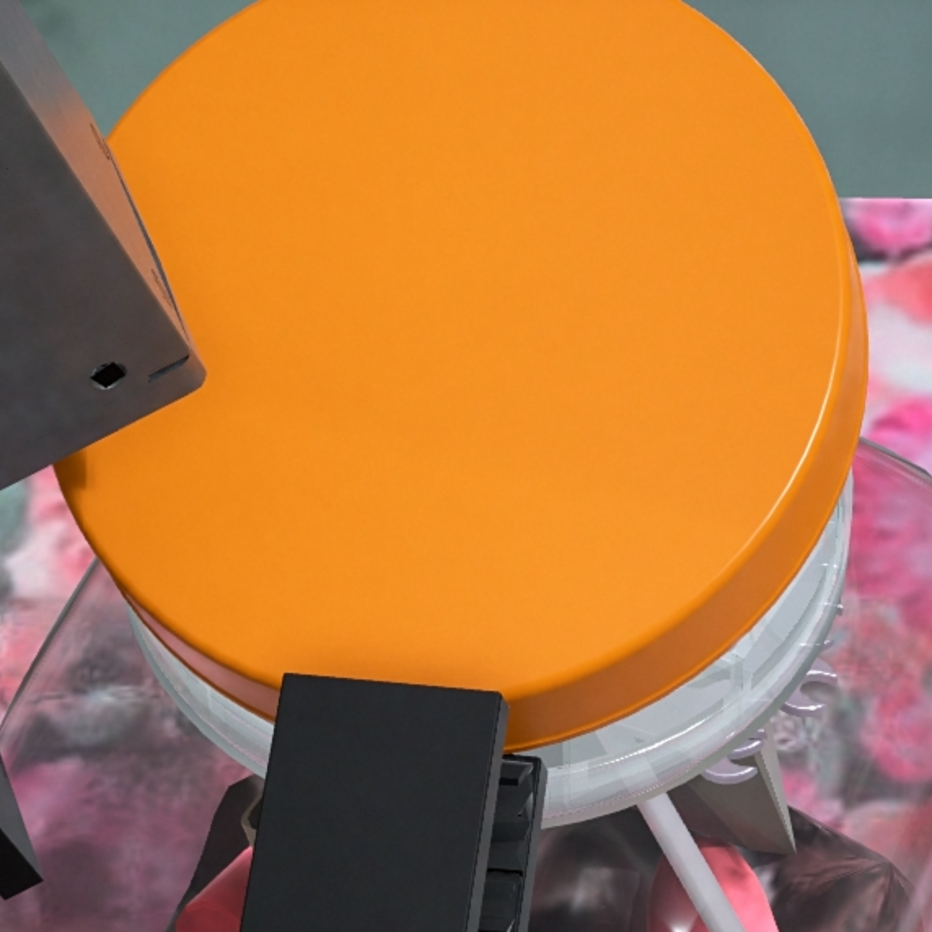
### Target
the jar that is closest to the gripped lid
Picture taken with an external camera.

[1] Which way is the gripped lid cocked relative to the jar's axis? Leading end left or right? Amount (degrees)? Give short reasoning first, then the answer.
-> Leading end at [460, 367]
20 mm back along its center line: [434, 312]
If it were straight, that would be at [456, 271]
The difference has a component of 23.6 px left
At about 7.38 px/mm, that's 23.6 / 7.38 = 3.2 mm
Its rear end leans asin(3.2 / 20) = 9° that way, so its leading end points right
=> 9° right

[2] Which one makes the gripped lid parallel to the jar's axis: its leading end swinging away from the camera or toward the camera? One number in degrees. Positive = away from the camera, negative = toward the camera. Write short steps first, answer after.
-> If it were straight, the gripped lid would be seen about 41° from end-on
It's seen about 24° from end-on
Its rear end leans 41 - 24 = 17° toward the camera, so its leading end points away from the camera
=> -17

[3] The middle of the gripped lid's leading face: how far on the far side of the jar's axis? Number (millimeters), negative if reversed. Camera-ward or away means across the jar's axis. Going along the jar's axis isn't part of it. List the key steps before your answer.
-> Leading end at [460, 367], jar at [478, 445]
Gap along the axis ≈ 19.6 mm
Pushed straight on, it lands at [464, 455]
Its miss has a component of 8.8 px toward the camera
Scale that way ≈ 5.35 px/mm
Offset = 8.8 / 5.35 = 1.6 mm
=> -1.6

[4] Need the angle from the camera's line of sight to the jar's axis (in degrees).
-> 39

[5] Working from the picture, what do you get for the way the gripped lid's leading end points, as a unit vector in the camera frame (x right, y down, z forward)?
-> [0.19, 0.35, 0.92]

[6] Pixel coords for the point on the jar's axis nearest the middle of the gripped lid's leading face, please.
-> [474, 357]
